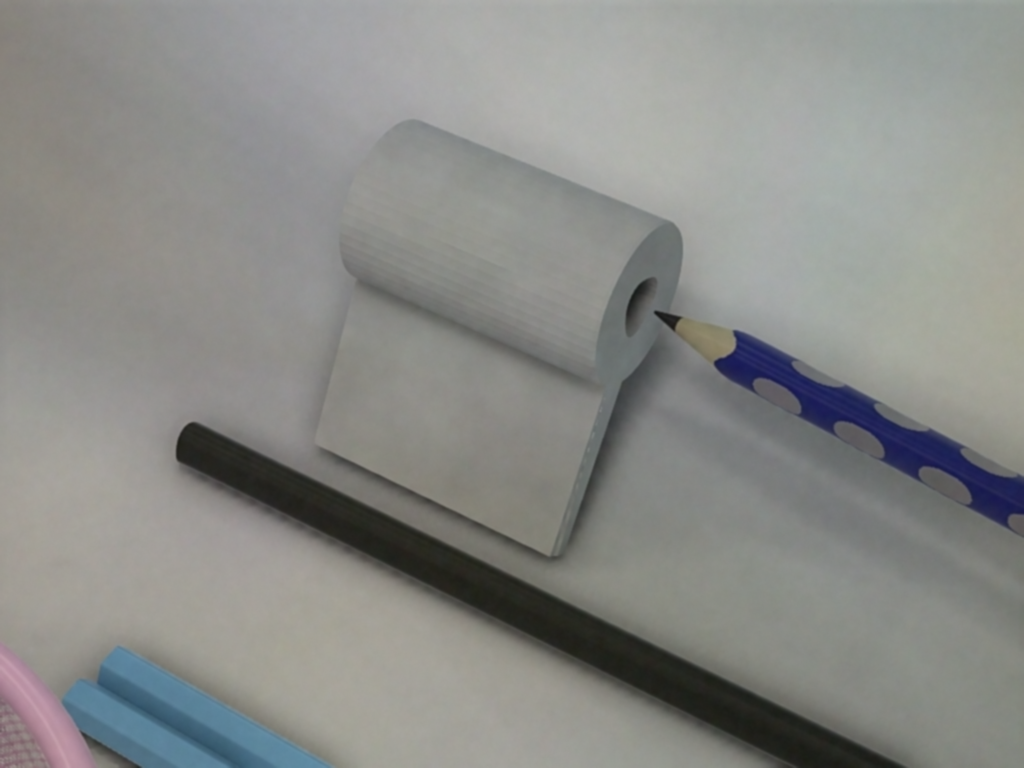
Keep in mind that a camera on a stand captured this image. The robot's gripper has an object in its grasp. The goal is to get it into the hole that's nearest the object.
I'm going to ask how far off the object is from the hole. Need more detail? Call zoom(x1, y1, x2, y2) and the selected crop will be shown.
zoom(550, 180, 860, 490)
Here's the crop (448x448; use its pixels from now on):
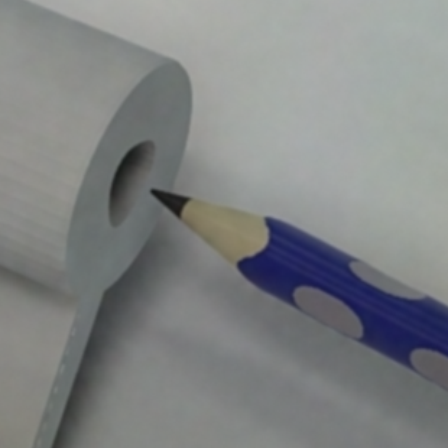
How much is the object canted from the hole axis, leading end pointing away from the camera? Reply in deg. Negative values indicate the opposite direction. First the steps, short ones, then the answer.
If it were straight, the object would be seen about 71° from end-on
It's seen about 62° from end-on
Its back end leans 71 - 62 = 9° closer to the camera, so its leading end points farther from the camera
=> 9
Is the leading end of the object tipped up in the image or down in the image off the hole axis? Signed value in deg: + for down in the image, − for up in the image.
-4
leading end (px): (151, 190)
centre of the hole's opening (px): (130, 181)
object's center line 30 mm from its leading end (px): (395, 319)
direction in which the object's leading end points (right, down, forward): [-0.75, -0.43, 0.50]
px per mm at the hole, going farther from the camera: 3.4
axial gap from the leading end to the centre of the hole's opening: 2.6 mm
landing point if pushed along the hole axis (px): (128, 181)
